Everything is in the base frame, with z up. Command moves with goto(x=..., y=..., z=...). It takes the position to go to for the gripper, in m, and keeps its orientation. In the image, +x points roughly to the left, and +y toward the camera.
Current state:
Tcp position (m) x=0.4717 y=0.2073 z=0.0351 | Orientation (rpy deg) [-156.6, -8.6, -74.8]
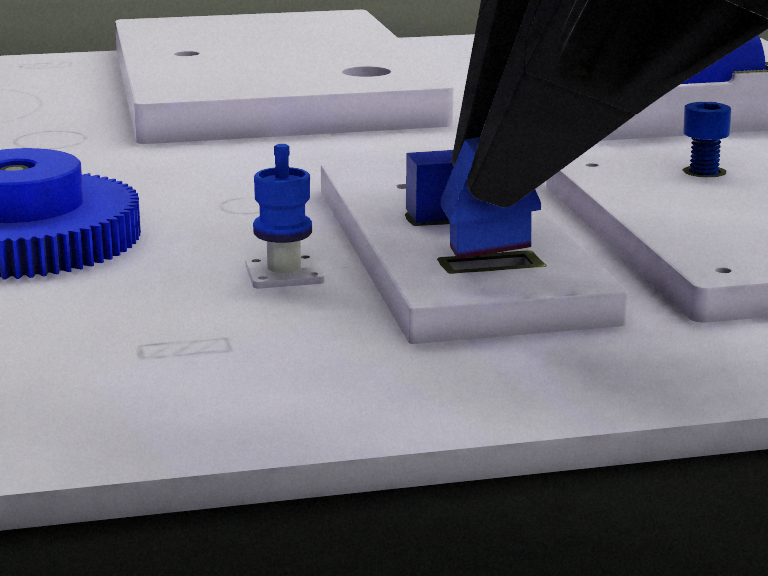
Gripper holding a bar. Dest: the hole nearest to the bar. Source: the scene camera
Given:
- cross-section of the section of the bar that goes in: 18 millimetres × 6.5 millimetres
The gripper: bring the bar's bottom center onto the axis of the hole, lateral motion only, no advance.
goto(x=0.4717, y=0.2055, z=0.0351)
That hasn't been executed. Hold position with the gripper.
goto(x=0.4717, y=0.2073, z=0.0351)
